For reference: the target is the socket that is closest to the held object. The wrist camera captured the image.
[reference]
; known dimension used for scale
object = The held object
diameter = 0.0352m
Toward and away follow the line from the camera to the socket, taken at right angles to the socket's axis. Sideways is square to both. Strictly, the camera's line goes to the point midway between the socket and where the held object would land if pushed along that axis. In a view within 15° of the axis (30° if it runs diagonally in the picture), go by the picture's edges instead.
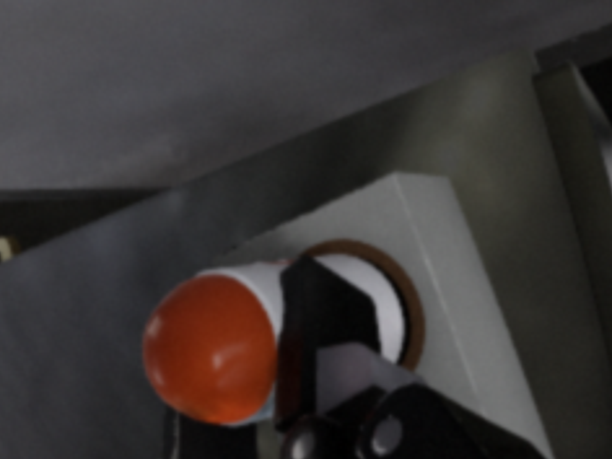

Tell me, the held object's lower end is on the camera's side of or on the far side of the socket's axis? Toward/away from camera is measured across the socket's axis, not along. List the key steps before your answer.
Leading end at [344, 324], socket at [344, 324]
Gap along the axis ≈ 3.0 mm
Pushed straight in, it lands at [349, 322]
Its miss has a component of 6.1 px towards the camera
Scale that way ≈ 3.49 px/mm
Offset = 6.1 / 3.49 = 1.7 mm
Answer: camera's side

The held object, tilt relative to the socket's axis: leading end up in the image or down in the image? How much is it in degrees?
down, 5°

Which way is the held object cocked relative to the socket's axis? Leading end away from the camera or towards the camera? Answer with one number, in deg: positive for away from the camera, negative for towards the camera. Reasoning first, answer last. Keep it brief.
If it were straight, the held object would be seen about 28° from end-on
It's seen about 33° from end-on
Its tail end leans 33 - 28 = 5° away from the camera, so its leading end points towards the camera
Answer: -5
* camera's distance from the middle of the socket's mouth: 17.6 cm
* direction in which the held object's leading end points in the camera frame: [0.57, 0.05, 0.82]
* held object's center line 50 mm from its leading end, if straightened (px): [228, 365]
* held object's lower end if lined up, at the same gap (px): [338, 326]
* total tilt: 7°
